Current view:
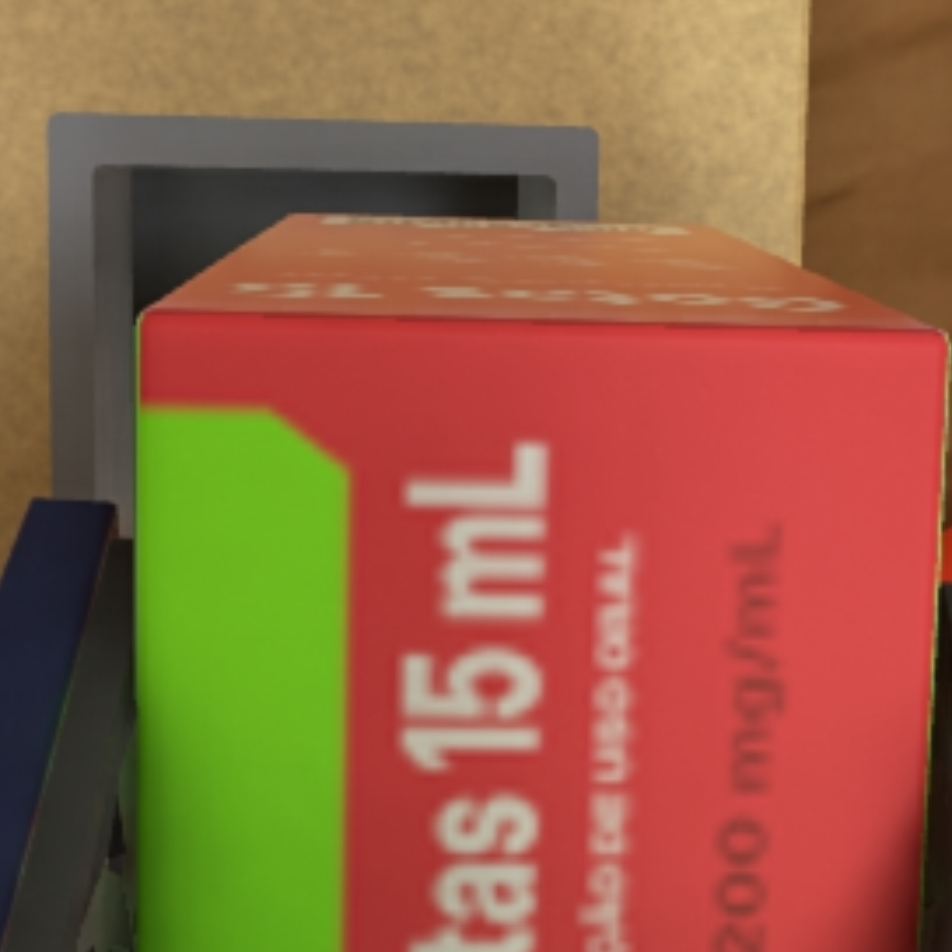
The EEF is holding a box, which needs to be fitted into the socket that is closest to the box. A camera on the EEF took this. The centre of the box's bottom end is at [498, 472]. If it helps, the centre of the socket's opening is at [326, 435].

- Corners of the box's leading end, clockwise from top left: [286, 212], [718, 225], [700, 719], [281, 715]
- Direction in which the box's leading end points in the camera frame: [-0.10, -0.15, 0.98]
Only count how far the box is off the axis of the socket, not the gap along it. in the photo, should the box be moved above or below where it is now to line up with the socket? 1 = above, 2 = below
1
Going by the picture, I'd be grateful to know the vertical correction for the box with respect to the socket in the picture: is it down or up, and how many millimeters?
Up, 1.3 mm
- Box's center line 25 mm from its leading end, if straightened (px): [525, 526]
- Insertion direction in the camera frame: [-0.15, -0.14, 0.98]
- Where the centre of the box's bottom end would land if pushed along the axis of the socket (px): [486, 447]
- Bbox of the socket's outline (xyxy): [92, 164, 556, 694]
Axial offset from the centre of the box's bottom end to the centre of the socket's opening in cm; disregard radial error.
Unclear from nearly end-on: roughly 0.30 to 2.40 cm. A side view would help.
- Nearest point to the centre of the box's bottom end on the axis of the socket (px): [326, 459]
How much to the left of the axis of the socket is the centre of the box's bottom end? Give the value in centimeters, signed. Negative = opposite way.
-1.32
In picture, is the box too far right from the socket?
Yes
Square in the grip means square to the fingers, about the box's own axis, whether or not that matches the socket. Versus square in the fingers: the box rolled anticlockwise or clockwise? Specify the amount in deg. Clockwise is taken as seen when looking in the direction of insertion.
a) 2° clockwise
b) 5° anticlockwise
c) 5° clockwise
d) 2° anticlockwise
d
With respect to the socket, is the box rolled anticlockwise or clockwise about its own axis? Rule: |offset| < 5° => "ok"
ok
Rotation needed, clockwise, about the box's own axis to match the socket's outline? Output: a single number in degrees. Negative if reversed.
0
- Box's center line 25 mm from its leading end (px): [505, 528]
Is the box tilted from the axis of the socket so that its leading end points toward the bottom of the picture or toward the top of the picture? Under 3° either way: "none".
none
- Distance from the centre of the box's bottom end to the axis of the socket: 1.33 cm
